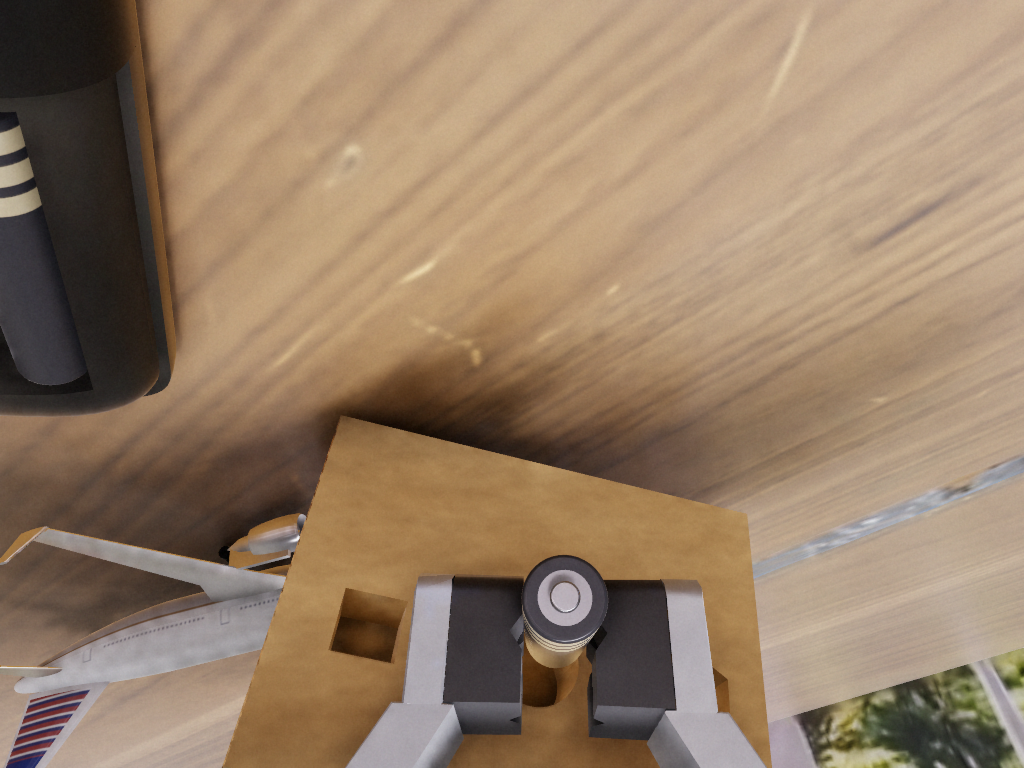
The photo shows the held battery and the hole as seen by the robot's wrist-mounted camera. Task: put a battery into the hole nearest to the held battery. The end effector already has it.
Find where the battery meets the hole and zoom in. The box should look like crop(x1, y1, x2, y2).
crop(430, 448, 750, 768)
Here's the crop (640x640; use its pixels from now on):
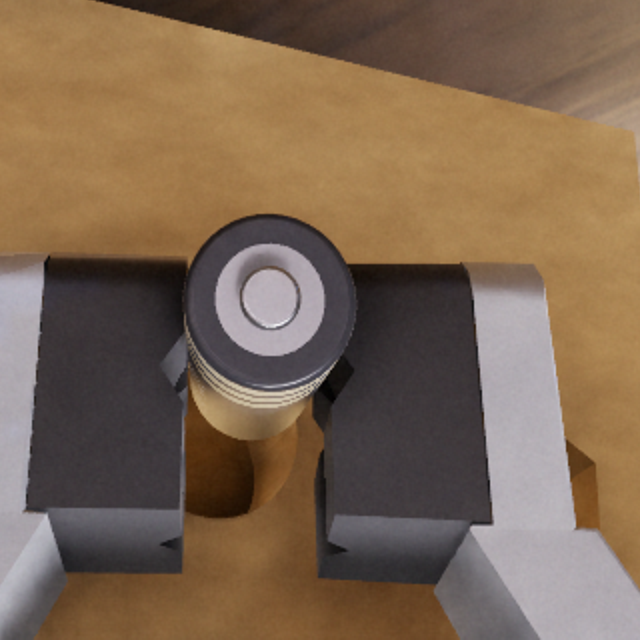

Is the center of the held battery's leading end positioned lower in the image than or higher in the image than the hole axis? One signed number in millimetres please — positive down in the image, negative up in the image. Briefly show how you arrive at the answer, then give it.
Leading end at (250, 376), hole at (211, 424)
Gap along the axis ≈ 10.0 mm
Pushed straight in, it lands at (218, 416)
Its miss has a component of 8.7 px up in the image
Scale that way ≈ 11.23 px/mm
Offset = 8.7 / 11.23 = 0.8 mm
Answer: -0.8

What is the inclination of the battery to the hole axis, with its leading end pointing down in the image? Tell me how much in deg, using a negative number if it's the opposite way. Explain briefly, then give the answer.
Leading end at (250, 376)
30 mm back along its center line: (261, 329)
If it were straight, that would be at (372, 224)
The difference has a component of 105.2 px down in the image
At about 13.89 px/mm, that's 105.2 / 13.89 = 7.6 mm
Its tail end leans asin(7.6 / 30) = 15° that way, so its leading end points up in the image
Answer: -15

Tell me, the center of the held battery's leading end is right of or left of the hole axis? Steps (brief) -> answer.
Leading end at (250, 376), hole at (211, 424)
Gap along the axis ≈ 10.0 mm
Pushed straight in, it lands at (218, 416)
Its miss has a component of 6.7 px right
Scale that way ≈ 10.78 px/mm
Offset = 6.7 / 10.78 = 0.6 mm
Answer: Right

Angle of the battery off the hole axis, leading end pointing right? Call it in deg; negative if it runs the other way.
15

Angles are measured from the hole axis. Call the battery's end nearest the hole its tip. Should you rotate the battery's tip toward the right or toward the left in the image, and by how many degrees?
Toward the left, 15°
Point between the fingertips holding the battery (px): (252, 271)
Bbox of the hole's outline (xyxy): [124, 337, 297, 518]
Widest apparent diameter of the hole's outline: 187 px
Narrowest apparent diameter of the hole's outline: 166 px
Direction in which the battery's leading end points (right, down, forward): [0.03, 0.41, 0.91]
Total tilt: 21°
